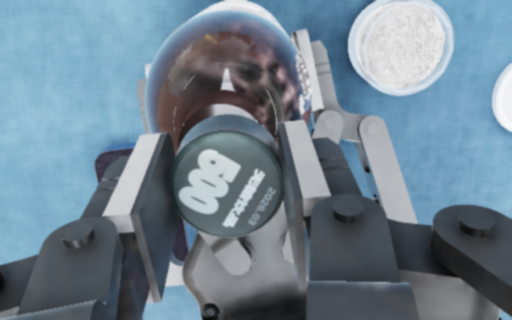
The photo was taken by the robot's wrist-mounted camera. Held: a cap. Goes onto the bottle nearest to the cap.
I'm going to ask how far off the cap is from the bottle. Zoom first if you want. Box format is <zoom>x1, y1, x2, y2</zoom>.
<zoom>110, 30, 320, 240</zoom>
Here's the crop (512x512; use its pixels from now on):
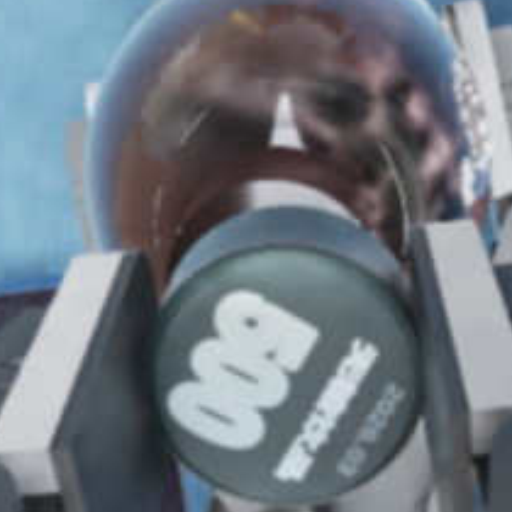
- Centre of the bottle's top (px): (273, 284)
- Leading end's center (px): (290, 327)
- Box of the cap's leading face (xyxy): [163, 204, 416, 441]
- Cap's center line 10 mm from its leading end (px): (287, 363)
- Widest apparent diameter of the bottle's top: 214 px
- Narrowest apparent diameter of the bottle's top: 200 px
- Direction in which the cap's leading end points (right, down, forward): [-0.02, -0.35, 0.94]
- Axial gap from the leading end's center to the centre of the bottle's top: 4 mm
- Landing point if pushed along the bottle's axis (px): (292, 313)
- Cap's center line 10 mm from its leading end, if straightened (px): (287, 363)

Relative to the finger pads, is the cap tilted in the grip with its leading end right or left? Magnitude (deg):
0 degrees

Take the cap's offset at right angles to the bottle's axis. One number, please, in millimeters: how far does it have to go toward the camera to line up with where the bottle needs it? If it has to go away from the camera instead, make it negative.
+3 mm

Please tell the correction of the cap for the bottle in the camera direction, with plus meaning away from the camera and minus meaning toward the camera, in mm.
-3 mm
